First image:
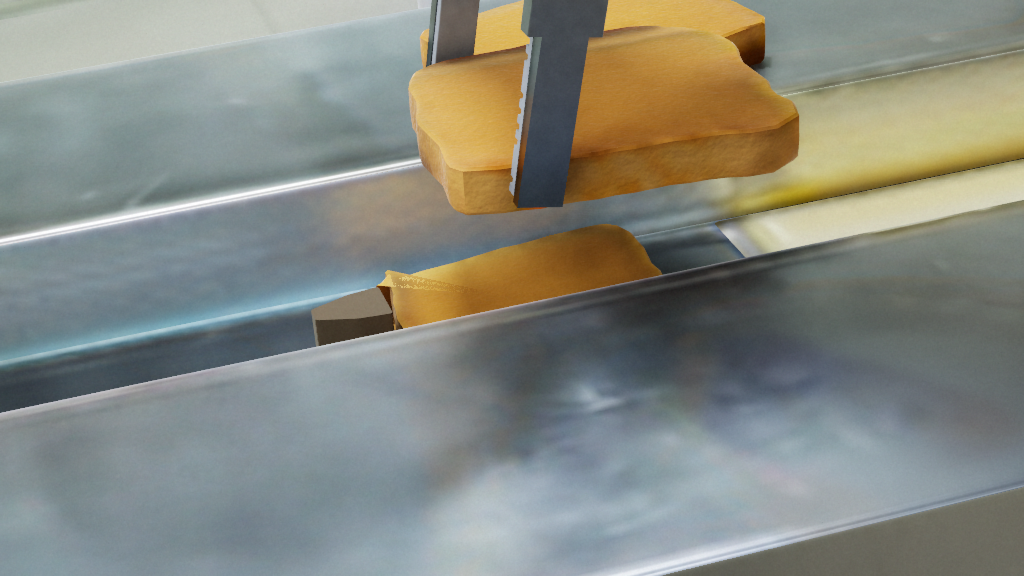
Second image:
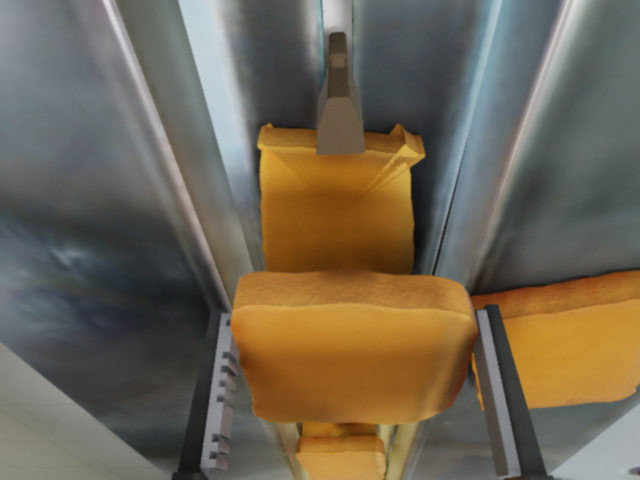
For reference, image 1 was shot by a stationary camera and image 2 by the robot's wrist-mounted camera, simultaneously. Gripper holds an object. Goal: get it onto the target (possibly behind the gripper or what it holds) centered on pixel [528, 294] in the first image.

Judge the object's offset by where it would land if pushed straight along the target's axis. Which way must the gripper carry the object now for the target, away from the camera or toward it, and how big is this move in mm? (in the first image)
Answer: Toward the camera, 10 mm.
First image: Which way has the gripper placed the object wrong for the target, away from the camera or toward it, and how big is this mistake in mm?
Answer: Away from the camera, 10 mm.
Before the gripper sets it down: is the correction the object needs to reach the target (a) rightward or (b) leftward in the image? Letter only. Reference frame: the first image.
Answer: b
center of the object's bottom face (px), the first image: (591, 136)
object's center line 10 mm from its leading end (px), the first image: (590, 101)
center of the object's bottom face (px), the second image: (352, 344)
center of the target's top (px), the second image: (339, 225)
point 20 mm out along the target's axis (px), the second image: (339, 263)
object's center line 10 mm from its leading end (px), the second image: (352, 370)
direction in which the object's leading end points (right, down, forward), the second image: [0.02, -0.74, 0.67]
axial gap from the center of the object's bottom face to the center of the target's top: 41 mm
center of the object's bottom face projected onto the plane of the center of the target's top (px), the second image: (349, 260)
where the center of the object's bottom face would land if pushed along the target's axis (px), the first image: (599, 271)
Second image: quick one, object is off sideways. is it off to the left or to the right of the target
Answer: to the right
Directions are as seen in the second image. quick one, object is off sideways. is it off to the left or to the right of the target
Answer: to the right
